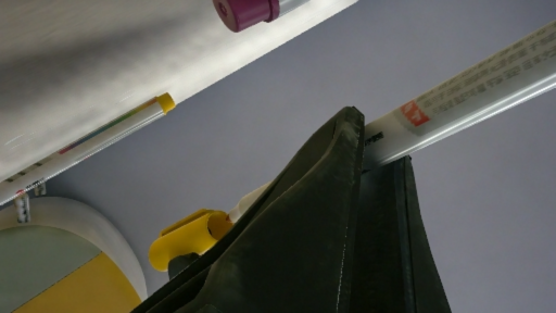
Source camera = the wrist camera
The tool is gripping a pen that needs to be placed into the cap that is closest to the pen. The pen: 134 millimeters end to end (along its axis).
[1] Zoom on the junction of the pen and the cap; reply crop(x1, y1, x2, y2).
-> crop(170, 160, 280, 270)
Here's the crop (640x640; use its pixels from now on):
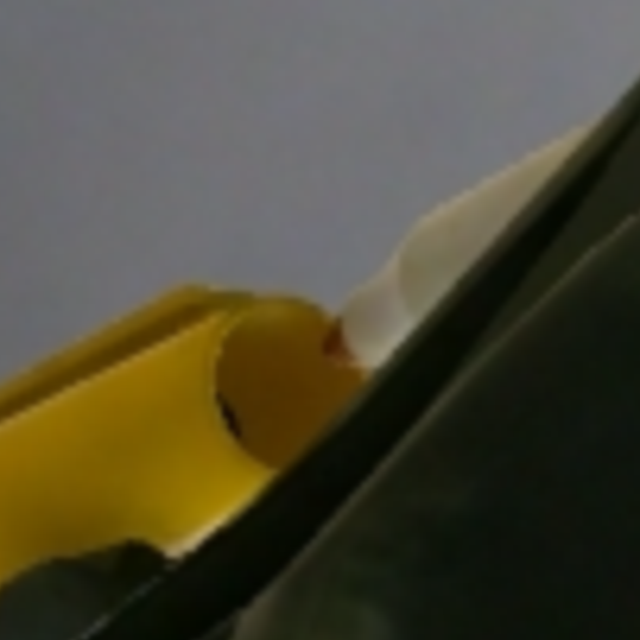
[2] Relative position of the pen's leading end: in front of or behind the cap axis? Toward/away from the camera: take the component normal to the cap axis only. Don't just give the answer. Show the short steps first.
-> Leading end at (329, 350), cap at (290, 390)
Gap along the axis ≈ 0.8 mm
Pushed straight in, it lands at (321, 354)
Its miss has a component of 43.7 px away from the viewer
Scale that way ≈ 15.31 px/mm
Offset = 43.7 / 15.31 = 2.9 mm
Final answer: Behind
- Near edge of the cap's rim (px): (224, 423)
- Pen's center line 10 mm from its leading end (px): (429, 300)
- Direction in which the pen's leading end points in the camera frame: [-0.58, 0.34, 0.74]
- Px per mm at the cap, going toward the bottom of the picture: 18.6
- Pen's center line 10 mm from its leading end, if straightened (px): (428, 299)
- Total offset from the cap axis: 3.0 mm
